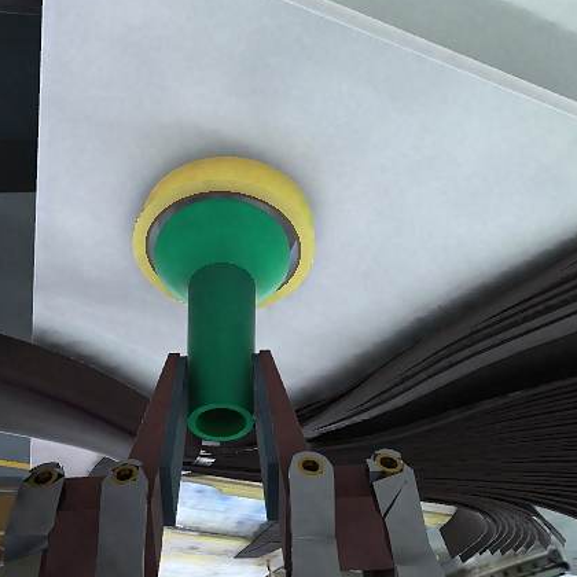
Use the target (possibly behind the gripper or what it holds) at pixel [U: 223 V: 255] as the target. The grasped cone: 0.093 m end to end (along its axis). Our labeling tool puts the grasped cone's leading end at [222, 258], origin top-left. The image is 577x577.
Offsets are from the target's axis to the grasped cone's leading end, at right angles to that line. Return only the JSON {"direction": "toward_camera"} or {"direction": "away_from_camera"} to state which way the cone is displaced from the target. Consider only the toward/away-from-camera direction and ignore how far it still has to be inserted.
{"direction": "toward_camera"}

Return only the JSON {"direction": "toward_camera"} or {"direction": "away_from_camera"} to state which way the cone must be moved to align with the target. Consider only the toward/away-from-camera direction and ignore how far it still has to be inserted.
{"direction": "away_from_camera"}

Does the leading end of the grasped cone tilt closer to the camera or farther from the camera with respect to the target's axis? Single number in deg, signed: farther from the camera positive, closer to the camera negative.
5

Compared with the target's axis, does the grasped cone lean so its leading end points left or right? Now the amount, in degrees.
1 degree left

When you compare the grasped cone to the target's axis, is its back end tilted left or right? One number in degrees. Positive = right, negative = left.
1
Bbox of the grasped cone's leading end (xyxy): [154, 198, 289, 307]
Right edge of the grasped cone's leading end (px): [289, 261]
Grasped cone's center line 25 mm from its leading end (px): [221, 290]
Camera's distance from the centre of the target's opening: 23.0 cm
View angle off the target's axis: 41 degrees
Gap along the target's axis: 8 mm
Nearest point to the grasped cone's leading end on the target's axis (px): [222, 265]
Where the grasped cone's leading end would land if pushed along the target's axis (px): [222, 248]
